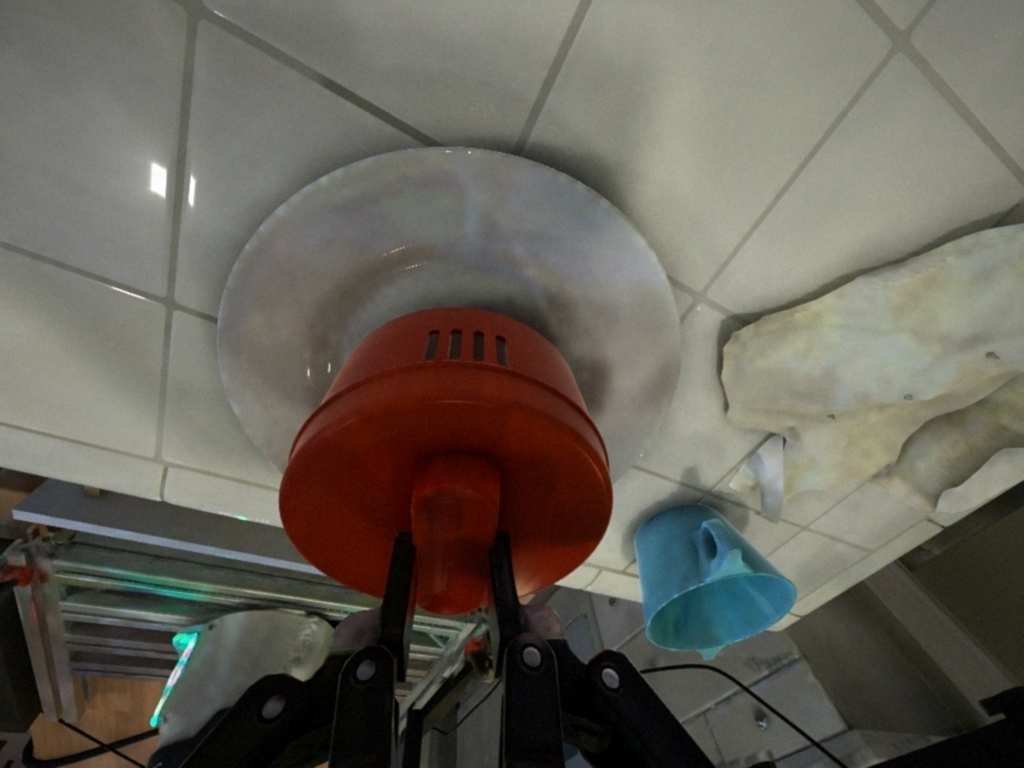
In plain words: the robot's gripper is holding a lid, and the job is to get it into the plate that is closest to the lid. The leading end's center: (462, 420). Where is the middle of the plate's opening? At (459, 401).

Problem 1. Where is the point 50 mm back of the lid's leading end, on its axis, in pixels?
(457, 502)
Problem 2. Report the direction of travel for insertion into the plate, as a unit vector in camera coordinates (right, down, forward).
[-0.09, -0.55, 0.83]
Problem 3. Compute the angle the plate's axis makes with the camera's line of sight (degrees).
36°
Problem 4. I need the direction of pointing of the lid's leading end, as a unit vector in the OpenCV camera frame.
[-0.07, -0.56, 0.83]
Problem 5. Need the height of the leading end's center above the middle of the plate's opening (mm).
2.4 mm
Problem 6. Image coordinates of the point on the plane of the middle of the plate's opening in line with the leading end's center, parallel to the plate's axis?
(462, 417)
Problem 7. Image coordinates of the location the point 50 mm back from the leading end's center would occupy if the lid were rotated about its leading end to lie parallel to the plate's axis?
(460, 501)
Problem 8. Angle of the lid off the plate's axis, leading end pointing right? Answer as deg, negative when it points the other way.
1
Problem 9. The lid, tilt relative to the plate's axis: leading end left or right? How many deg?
right, 1°
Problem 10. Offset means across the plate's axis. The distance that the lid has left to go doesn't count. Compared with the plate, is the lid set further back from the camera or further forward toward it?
Further back
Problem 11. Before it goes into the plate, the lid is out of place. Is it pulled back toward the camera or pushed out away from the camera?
Pushed out
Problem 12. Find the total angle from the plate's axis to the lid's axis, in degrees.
1°
